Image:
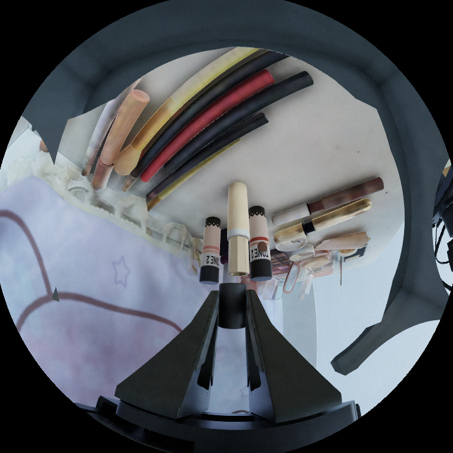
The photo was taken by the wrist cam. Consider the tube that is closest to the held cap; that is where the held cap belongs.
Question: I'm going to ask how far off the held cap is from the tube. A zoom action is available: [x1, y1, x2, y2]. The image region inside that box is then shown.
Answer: [190, 250, 290, 350]
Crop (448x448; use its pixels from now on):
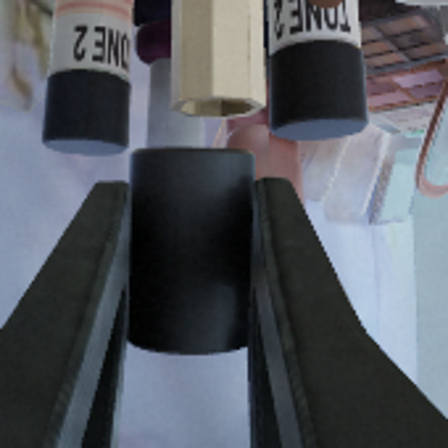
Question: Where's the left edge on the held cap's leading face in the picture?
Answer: (130, 149)
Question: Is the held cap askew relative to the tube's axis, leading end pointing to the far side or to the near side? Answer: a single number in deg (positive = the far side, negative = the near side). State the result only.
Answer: -8
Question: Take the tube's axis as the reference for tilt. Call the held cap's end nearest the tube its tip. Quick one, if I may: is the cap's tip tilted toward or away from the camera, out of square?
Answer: Toward
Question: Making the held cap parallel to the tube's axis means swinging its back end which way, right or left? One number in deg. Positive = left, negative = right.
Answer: 0
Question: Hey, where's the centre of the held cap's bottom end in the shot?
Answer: (192, 150)
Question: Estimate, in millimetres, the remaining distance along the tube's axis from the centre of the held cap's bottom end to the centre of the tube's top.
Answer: 6 mm
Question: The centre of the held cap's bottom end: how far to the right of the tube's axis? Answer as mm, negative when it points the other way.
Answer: -4
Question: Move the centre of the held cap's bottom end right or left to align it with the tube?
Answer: right
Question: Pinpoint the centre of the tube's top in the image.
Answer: (218, 108)
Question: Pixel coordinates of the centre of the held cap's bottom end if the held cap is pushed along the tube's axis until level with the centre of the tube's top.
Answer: (193, 108)
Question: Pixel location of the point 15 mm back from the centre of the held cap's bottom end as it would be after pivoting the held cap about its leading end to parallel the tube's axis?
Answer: (191, 251)
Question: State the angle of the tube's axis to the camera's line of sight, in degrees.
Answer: 76
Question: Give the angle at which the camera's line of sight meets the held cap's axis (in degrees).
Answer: 86
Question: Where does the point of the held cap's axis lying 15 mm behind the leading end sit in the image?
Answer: (190, 251)
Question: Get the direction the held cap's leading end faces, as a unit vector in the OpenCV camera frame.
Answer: [0.02, -0.91, 0.40]
